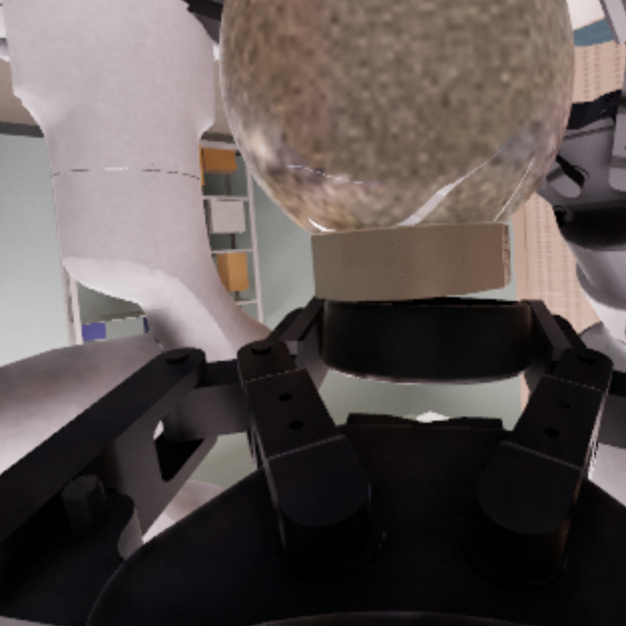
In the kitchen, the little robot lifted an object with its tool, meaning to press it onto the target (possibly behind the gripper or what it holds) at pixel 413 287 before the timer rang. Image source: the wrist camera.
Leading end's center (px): (427, 299)
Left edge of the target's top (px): (315, 293)
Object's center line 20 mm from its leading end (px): (425, 361)
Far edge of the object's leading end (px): (425, 296)
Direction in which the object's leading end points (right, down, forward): [0.02, -1.00, 0.02]
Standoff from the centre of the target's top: 5.3 mm
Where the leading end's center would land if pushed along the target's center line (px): (426, 283)
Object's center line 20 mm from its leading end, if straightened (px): (430, 360)

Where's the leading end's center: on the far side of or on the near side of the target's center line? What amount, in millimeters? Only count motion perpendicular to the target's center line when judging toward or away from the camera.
Hard to tell from this view: somewhere between 2.0 mm to the far side and 28.0 mm to the far side. A closer look or another angle would help.

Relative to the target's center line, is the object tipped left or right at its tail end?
Left

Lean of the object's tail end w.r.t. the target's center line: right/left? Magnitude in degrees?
Left, 5 deg

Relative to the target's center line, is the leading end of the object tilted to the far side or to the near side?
Far side

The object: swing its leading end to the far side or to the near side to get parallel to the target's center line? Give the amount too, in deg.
Near side, 5 deg
